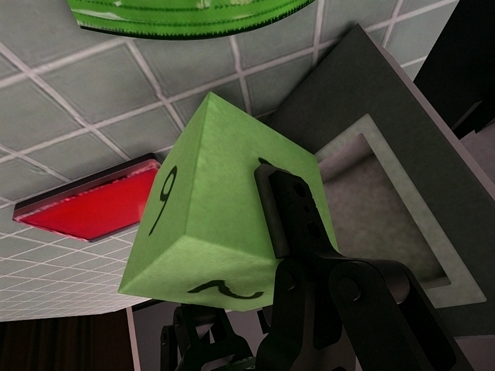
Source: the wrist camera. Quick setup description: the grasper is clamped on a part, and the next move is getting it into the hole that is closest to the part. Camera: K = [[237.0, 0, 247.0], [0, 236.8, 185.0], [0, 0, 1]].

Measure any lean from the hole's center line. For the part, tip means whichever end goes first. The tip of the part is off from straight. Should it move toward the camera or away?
away
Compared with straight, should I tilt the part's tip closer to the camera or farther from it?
Farther from the camera.
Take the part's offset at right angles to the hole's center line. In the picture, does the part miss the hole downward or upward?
It misses downward in the picture.
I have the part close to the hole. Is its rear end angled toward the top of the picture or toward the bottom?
Top
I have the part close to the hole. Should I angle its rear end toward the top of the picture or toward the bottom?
Bottom
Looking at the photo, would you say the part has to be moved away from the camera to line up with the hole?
No
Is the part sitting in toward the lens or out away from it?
out
